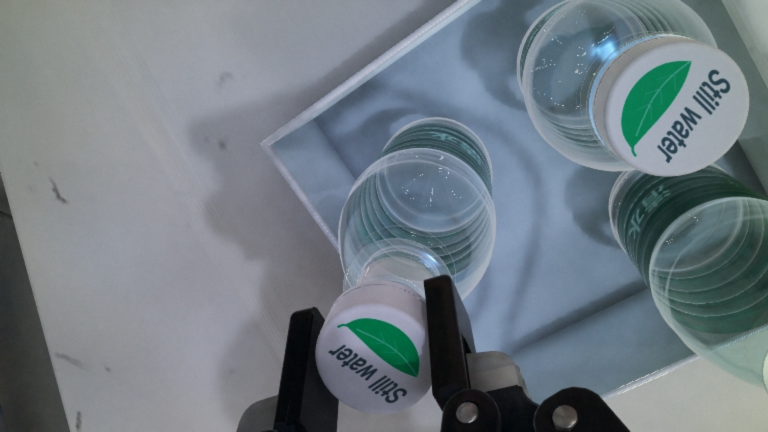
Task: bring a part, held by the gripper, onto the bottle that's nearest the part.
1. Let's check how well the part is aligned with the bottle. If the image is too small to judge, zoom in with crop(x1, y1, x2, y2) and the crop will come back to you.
crop(290, 190, 500, 400)
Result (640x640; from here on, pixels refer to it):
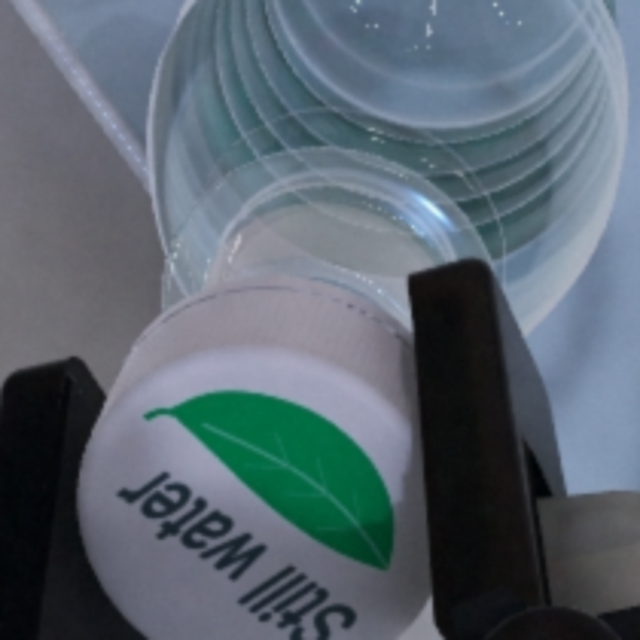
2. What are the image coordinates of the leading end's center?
[284, 441]
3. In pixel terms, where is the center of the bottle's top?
[305, 384]
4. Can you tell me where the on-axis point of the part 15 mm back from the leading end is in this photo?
[258, 521]
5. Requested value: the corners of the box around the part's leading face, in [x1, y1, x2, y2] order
[109, 274, 462, 599]
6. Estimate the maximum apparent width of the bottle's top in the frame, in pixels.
273 px
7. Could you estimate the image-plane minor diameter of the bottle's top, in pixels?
239 px
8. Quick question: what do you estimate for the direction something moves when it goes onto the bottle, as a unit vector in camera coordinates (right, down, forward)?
[0.16, -0.31, 0.94]
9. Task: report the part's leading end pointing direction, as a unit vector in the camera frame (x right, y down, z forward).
[0.14, -0.26, 0.96]
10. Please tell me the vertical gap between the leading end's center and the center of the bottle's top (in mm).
4.4 mm
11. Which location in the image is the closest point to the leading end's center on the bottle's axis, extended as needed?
[298, 406]
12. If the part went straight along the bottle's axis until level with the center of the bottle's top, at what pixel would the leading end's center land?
[291, 418]
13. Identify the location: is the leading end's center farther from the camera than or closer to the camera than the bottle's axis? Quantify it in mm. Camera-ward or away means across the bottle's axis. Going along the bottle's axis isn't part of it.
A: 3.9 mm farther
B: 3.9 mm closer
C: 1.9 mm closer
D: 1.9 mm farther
A
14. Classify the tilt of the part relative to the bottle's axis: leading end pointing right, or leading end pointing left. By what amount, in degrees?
0 degrees
